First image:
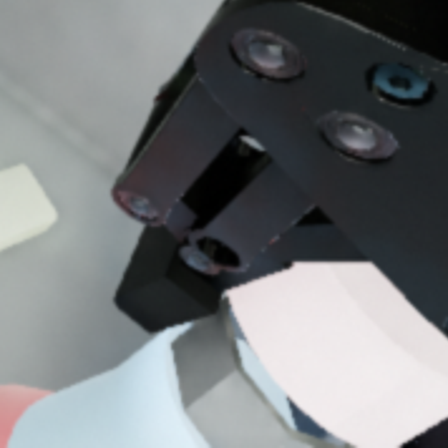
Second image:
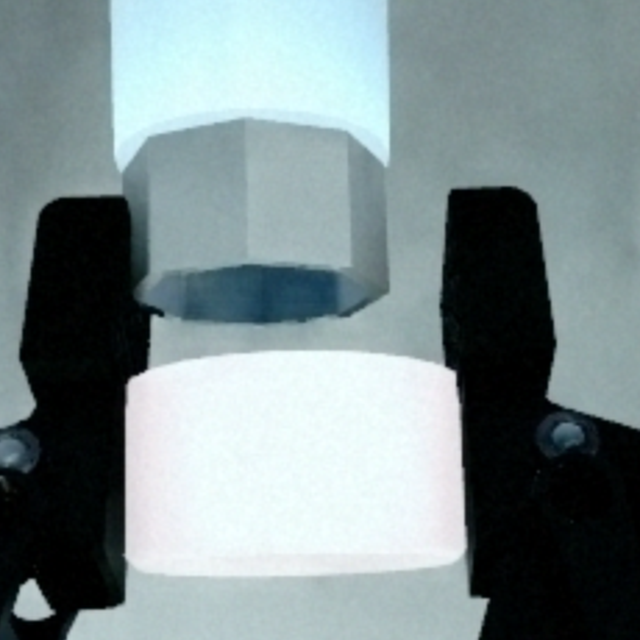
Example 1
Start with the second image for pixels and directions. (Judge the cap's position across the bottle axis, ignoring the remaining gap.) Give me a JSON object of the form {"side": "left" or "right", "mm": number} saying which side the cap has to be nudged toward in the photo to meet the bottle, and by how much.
{"side": "left", "mm": 3.2}

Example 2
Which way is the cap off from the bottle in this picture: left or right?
right

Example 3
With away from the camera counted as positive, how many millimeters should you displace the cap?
2.0 mm
